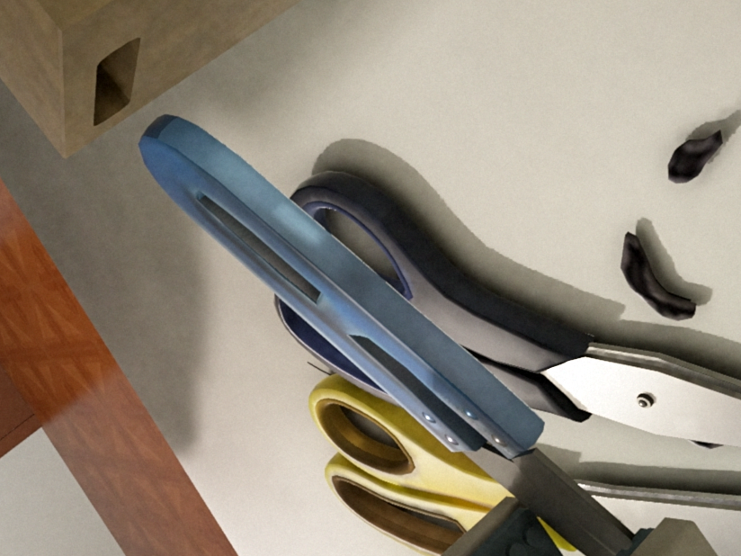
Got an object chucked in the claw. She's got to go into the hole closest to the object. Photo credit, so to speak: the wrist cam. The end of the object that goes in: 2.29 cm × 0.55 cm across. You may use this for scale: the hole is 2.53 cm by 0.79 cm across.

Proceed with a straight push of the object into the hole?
Not yet. Swing the object's back end 9.9 degrees to the left and 2.4 degrees nearer to the camera, pivoting on its leading end. Move the object 4 mm further from the camera. Then guide it straight in.
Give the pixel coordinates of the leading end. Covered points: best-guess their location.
(146, 130)
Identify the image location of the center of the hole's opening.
(115, 85)
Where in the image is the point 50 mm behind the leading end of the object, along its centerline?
(399, 352)
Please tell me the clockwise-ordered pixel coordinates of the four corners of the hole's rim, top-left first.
(97, 61), (141, 33), (129, 104), (93, 129)
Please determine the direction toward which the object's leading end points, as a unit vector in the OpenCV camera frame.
[-0.75, -0.66, 0.05]
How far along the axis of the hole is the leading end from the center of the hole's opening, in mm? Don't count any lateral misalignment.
10 mm
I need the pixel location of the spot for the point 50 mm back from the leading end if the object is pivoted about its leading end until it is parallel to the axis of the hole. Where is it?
(358, 395)
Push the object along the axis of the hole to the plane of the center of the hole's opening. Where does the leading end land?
(107, 81)
